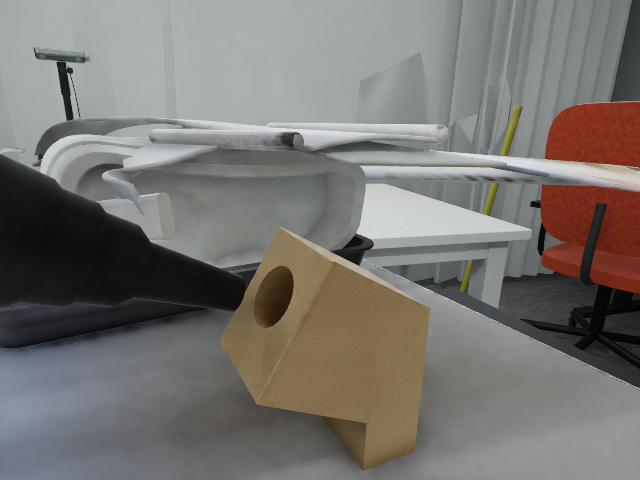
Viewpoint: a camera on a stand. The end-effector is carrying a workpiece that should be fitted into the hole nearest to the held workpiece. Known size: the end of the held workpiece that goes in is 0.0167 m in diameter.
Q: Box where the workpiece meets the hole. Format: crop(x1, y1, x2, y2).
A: crop(60, 100, 420, 460)
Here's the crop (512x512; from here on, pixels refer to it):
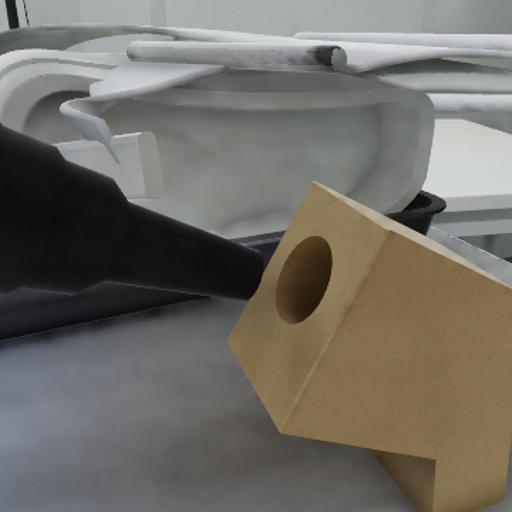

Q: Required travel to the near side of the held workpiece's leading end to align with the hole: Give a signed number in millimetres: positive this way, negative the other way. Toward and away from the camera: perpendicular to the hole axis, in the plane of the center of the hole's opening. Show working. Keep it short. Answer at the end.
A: Leading end at x=250, y=275, hole at x=302, y=278
Gap along the axis ≈ 9.1 mm
Pushed straight in, it lands at x=287, y=288
Its miss has a component of 10.7 px to the far side
Scale that way ≈ 2.62 px/mm
Offset = 10.7 / 2.62 = 4.1 mm
Answer: 4.1

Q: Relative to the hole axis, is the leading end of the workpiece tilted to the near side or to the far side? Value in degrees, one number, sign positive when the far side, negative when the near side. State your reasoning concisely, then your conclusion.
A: If it were straight, the workpiece would be seen about 63° from end-on
It's seen about 63° from end-on
Its tail end leans 63 - 63 = 0°
Answer: 0

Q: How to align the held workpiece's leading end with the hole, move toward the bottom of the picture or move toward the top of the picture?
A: up
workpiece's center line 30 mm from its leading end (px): x=89, y=234
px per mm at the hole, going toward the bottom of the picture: 5.1
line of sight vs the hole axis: 58 degrees
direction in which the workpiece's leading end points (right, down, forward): [0.76, 0.30, 0.58]
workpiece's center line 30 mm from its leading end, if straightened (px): x=95, y=220
